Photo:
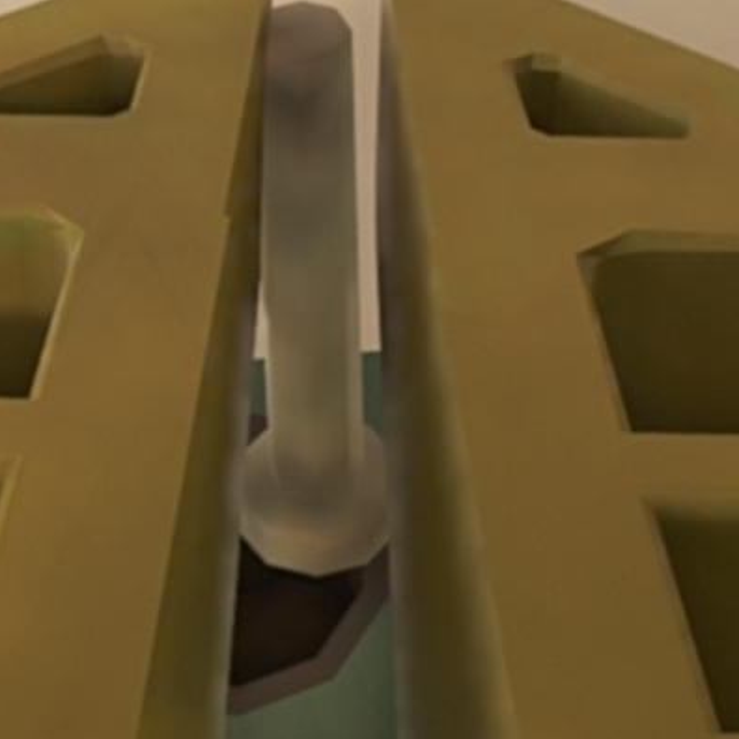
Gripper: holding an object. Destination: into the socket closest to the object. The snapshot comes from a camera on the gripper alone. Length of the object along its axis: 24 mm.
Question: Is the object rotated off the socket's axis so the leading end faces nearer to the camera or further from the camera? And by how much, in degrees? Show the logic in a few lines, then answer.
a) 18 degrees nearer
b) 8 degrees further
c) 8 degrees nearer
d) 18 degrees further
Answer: If it were straight, the object would be seen about 26° from end-on
It's seen about 44° from end-on
Its rear end leans 44 - 26 = 18° further from the camera, so its leading end points nearer to the camera
=> a
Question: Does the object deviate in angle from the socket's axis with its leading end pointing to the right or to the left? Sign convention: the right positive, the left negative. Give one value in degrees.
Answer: -11
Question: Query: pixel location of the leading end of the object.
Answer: [318, 514]
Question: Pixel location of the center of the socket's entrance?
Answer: [240, 557]
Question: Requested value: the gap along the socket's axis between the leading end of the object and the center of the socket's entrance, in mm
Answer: 3.5
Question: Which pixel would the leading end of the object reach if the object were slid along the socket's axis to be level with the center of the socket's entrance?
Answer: [329, 551]
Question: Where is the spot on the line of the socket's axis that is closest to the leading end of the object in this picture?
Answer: [227, 520]
